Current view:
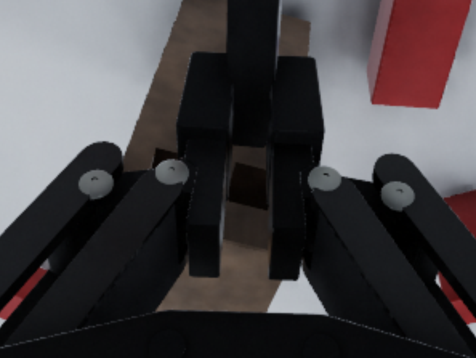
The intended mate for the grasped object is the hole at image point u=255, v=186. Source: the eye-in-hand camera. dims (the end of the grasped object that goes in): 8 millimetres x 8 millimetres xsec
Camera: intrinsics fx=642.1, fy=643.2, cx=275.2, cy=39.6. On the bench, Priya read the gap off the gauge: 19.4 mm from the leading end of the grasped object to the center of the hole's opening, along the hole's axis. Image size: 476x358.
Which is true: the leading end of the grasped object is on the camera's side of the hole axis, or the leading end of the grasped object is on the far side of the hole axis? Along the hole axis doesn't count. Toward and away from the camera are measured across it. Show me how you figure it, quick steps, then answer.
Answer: Leading end at (249, 137), hole at (255, 186)
Gap along the axis ≈ 19.4 mm
Pushed straight in, it lands at (226, 203)
Its miss has a component of 26.2 px towards the camera
Scale that way ≈ 3.93 px/mm
Offset = 26.2 / 3.93 = 6.7 mm
Final answer: Camera's side
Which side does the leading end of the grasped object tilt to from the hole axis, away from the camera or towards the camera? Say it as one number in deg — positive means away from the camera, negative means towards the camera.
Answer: -4
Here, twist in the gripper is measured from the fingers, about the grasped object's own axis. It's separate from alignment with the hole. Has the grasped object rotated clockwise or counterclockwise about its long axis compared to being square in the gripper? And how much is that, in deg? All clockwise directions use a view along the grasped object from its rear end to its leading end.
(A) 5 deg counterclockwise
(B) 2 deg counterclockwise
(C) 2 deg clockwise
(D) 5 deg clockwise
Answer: D
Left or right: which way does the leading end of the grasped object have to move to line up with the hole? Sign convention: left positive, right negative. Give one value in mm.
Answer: -4.3
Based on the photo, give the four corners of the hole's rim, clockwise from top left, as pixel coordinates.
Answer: (234, 161), (282, 173), (277, 213), (227, 200)
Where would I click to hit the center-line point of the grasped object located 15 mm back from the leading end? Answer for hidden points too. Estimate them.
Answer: (252, 67)
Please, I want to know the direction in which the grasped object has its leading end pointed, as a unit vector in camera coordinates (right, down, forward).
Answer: [-0.05, 0.86, 0.51]
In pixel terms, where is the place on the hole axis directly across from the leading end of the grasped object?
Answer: (280, 121)
